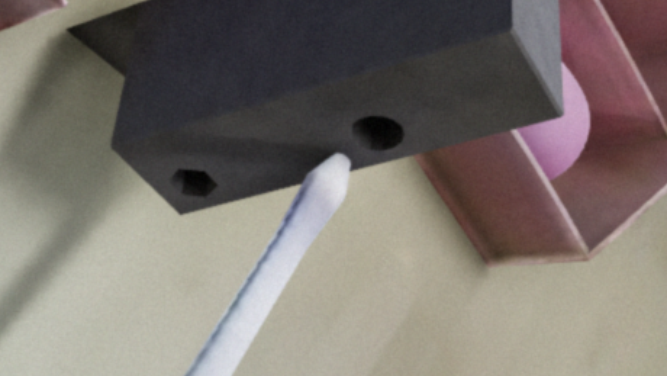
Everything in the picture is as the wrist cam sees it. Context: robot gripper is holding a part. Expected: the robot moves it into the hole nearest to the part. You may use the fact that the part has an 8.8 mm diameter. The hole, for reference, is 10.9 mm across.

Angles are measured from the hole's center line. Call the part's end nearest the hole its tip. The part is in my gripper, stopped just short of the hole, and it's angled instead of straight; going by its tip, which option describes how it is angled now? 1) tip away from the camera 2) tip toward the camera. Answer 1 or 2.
1
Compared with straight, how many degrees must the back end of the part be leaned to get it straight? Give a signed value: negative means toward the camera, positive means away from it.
+6°
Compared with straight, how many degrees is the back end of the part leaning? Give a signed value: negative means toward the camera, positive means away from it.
-6°
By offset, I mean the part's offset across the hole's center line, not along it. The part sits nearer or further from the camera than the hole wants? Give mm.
Further, 8.5 mm.
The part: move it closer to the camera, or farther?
Closer
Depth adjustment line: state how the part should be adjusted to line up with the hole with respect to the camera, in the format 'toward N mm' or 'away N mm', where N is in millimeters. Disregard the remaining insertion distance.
toward 8.5 mm
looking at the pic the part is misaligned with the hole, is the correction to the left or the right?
to the right
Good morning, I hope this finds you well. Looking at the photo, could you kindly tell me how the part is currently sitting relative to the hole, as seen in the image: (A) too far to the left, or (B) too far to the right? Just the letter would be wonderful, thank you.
A
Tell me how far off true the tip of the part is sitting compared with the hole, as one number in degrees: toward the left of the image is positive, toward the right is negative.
-21°
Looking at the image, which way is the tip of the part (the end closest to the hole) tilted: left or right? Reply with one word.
right
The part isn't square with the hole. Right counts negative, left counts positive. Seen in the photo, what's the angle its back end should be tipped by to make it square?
-21°
